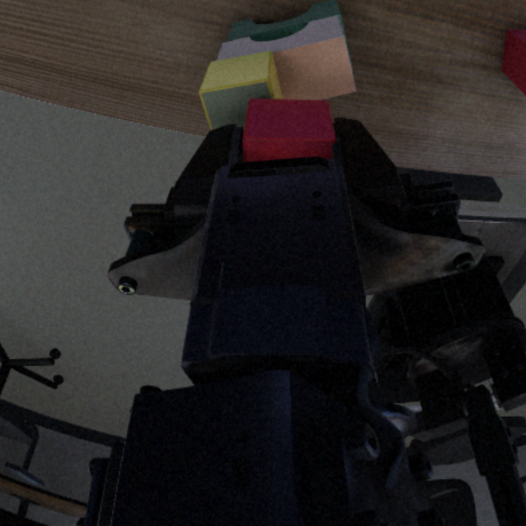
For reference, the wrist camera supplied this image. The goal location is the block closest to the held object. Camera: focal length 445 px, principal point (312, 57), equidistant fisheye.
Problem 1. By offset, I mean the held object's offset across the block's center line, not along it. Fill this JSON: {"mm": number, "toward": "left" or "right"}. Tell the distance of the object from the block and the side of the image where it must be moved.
{"mm": 18.8, "toward": "left"}
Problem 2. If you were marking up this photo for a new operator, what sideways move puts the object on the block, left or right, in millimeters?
Left, 18.8 mm
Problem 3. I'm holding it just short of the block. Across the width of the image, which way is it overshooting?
To the right.
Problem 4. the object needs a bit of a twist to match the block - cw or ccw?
ccw
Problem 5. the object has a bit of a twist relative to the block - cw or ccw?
cw
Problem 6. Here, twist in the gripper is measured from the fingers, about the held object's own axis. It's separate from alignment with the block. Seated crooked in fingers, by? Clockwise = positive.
+6°
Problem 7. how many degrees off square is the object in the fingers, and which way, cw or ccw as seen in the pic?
6° cw
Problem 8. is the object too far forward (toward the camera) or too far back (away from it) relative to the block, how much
too far back, 1.1 mm
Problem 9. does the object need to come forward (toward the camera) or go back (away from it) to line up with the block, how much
forward, 1.1 mm
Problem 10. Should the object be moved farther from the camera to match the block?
No
